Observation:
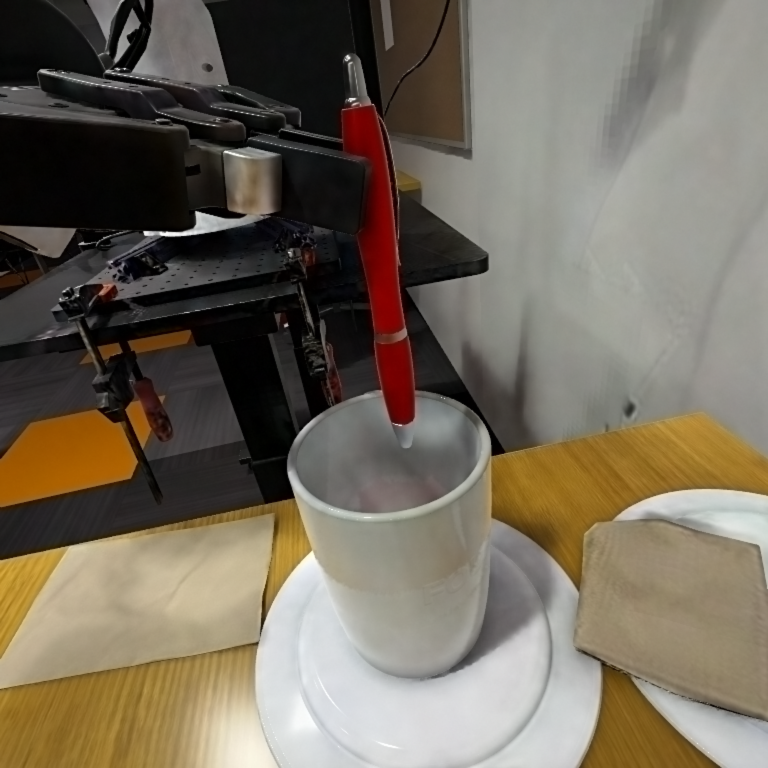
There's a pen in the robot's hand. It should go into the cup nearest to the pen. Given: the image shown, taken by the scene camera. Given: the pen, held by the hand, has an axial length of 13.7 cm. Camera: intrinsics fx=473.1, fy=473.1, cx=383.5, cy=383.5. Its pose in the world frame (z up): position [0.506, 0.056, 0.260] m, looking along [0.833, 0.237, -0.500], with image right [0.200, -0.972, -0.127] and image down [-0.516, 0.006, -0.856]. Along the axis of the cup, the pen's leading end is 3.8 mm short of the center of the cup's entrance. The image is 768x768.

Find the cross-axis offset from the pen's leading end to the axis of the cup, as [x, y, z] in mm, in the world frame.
[6.6, 10.0, 0.0]

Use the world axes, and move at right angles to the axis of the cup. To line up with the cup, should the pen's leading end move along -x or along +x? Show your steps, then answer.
Move right ≈ -7.9 mm, along [0.26, -0.96, 0.00]
Move to the far side ≈ 9.0 mm, along [0.96, 0.26, 0.00]
x: -7.9 × 0.26 + 9.0 × 0.96 = 6.6 mm
So: +x

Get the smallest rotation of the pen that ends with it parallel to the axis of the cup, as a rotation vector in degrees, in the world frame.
[0, 1, 0]

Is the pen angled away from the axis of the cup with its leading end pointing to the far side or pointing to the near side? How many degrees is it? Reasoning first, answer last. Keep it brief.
Leading end at (406, 445)
50 mm back along its center line: (391, 339)
If it were straight, that would be at (392, 338)
The difference has a component of 0.7 px to the near side
At about 1.14 px/mm, that's 0.7 / 1.14 = 0.6 mm
Its back end leans asin(0.6 / 50) = 1° that way, so its leading end points to the far side
So: far side, 1°

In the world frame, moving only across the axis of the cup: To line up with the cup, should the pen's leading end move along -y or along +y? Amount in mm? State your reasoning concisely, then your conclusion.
Move right ≈ -7.9 mm, along [0.26, -0.96, 0.00]
Move to the far side ≈ 9.0 mm, along [0.96, 0.26, 0.00]
y: -7.9 × -0.96 + 9.0 × 0.26 = 9.9 mm
So: +y, 9.9 mm

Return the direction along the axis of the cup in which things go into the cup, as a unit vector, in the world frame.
[0.00, 0.00, -1.00]

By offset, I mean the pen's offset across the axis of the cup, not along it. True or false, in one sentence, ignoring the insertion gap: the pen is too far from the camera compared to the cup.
False, it is not too far from the camera.

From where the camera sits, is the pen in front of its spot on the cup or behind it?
in front

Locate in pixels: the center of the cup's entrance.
(387, 442)

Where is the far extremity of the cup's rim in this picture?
(381, 394)

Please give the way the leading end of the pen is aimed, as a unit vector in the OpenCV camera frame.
[0.14, 0.85, 0.51]

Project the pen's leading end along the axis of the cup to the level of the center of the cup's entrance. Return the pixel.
(407, 452)
